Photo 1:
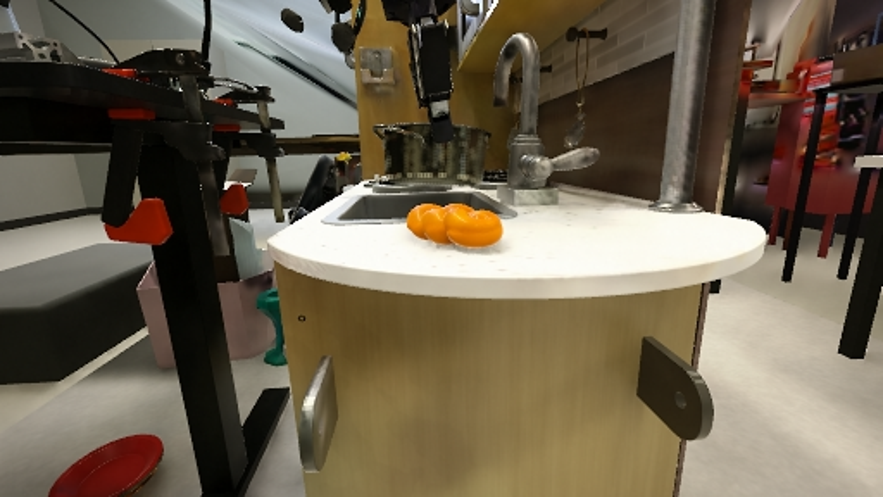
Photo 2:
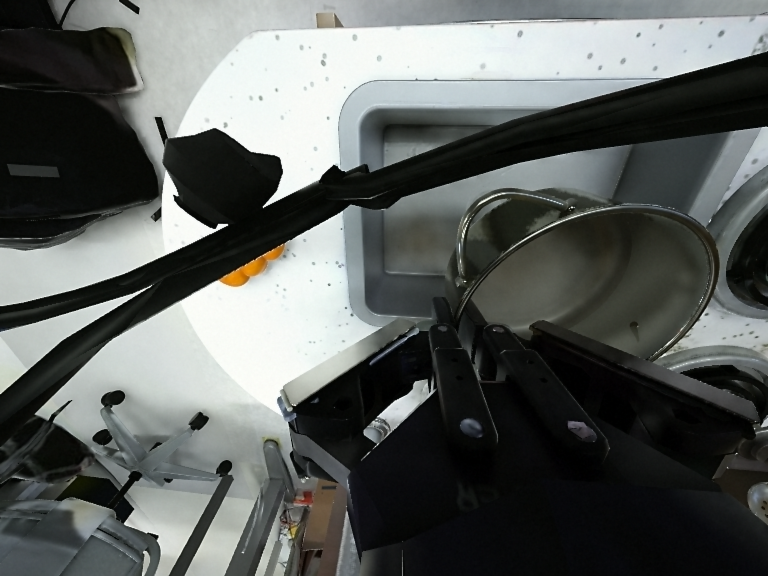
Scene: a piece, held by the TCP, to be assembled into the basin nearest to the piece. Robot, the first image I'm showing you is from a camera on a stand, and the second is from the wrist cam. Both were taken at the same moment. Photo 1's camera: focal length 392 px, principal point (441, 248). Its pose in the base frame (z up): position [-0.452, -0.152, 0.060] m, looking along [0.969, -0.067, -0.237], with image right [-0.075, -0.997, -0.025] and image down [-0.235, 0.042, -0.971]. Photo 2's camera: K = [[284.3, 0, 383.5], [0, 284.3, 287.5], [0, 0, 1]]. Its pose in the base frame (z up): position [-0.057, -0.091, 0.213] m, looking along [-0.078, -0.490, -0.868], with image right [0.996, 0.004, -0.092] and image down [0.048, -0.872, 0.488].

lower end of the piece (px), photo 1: (433, 185)
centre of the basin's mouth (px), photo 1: (419, 202)
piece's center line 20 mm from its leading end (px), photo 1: (434, 168)
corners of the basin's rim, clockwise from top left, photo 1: (334, 220), (363, 195), (471, 191), (507, 214)
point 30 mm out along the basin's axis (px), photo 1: (418, 177)
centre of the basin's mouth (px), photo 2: (512, 234)
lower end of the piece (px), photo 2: (524, 268)
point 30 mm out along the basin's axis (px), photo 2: (526, 249)
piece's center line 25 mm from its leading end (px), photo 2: (541, 287)
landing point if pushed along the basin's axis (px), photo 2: (516, 257)
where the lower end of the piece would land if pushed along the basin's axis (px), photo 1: (434, 201)
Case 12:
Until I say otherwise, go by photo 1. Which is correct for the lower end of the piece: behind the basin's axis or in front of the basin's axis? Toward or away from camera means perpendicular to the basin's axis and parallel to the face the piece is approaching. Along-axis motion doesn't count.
behind
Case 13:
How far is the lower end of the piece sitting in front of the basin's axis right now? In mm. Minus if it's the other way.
-7
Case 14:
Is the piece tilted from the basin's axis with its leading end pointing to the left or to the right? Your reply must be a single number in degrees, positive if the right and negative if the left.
-4
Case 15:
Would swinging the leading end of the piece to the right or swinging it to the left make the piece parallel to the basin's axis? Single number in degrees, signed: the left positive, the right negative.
-4
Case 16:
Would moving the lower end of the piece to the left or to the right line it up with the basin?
left
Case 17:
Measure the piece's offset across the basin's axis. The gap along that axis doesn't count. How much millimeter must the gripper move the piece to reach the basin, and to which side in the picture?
18 mm to the left
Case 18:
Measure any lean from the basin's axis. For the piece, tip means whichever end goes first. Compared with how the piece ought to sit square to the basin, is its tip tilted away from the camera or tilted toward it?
Toward it
